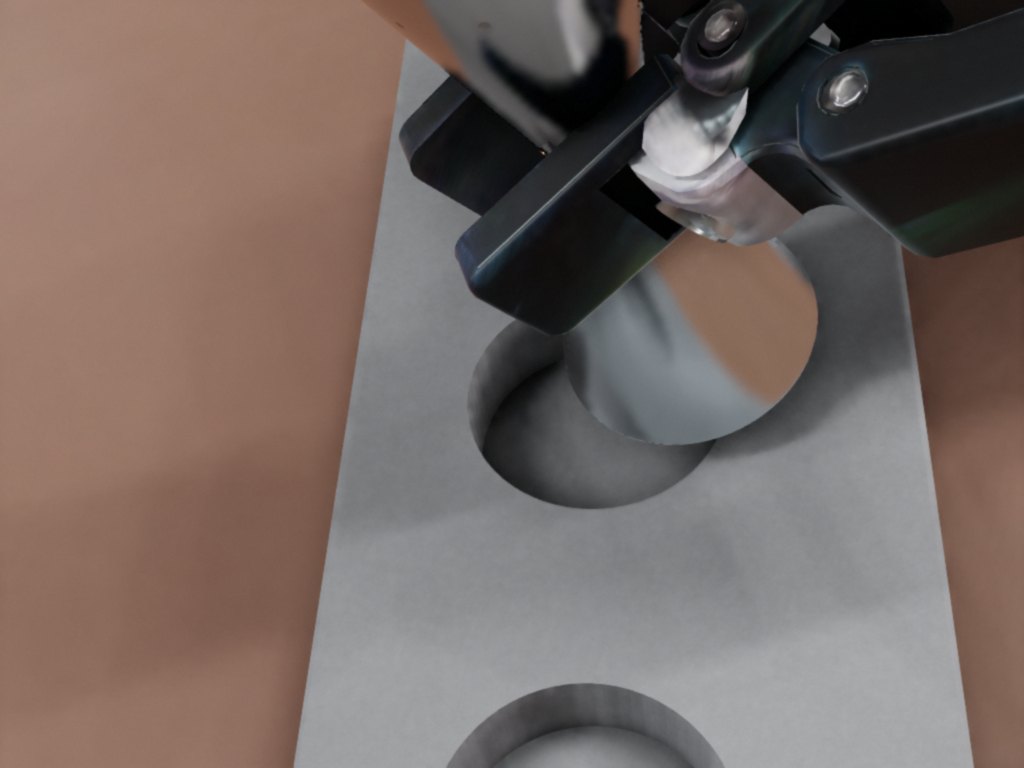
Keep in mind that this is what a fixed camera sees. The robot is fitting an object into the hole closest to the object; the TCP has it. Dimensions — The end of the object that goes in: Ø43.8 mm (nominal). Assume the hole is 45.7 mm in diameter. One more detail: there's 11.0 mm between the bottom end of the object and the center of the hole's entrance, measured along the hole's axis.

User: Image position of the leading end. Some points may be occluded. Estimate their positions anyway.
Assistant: (687, 328)

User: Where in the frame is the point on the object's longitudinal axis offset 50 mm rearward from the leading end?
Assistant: (603, 149)

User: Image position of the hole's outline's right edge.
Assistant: (726, 386)

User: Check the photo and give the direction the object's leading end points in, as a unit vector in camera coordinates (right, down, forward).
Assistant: [0.34, 0.46, 0.82]

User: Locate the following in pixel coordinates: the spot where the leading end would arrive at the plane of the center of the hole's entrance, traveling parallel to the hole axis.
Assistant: (687, 365)

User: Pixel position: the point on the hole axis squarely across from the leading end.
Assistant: (591, 358)

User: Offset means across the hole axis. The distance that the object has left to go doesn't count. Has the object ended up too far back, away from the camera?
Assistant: Yes

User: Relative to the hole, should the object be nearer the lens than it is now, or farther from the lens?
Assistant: Nearer

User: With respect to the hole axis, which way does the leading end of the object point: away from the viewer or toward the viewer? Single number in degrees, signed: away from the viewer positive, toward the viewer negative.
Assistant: 5

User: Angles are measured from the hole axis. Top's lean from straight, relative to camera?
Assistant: 5° toward the camera.

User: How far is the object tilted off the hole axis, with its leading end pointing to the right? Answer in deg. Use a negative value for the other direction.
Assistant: 13

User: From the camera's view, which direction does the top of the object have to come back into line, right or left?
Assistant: Right
